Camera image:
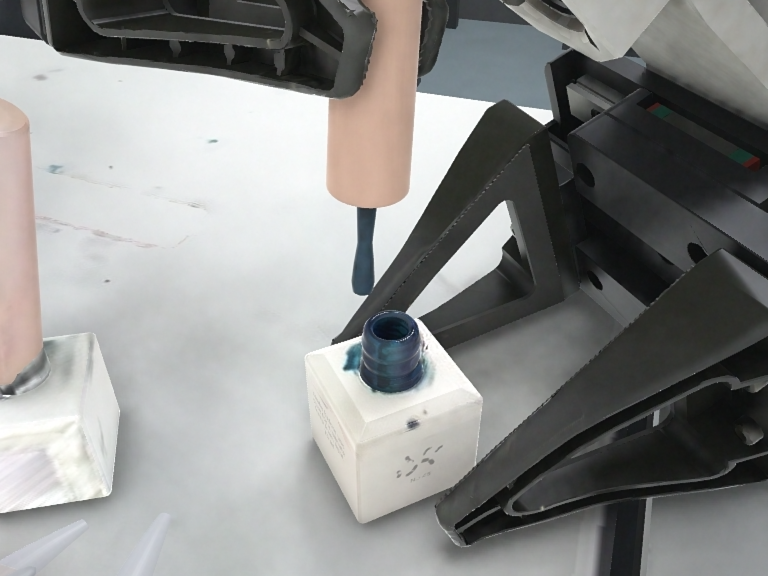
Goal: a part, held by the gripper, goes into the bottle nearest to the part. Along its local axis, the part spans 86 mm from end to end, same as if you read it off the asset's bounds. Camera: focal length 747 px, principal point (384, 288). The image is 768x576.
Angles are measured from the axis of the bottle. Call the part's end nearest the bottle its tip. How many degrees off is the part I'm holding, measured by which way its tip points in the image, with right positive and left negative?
-4°

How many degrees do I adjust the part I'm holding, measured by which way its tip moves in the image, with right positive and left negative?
4°

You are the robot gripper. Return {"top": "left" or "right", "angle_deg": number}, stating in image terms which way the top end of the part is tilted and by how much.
{"top": "right", "angle_deg": 4}

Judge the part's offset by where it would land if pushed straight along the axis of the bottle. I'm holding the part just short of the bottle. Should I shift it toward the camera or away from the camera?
I should shift it toward the camera.

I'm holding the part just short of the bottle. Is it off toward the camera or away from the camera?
It's off away from the camera.

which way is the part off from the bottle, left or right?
left
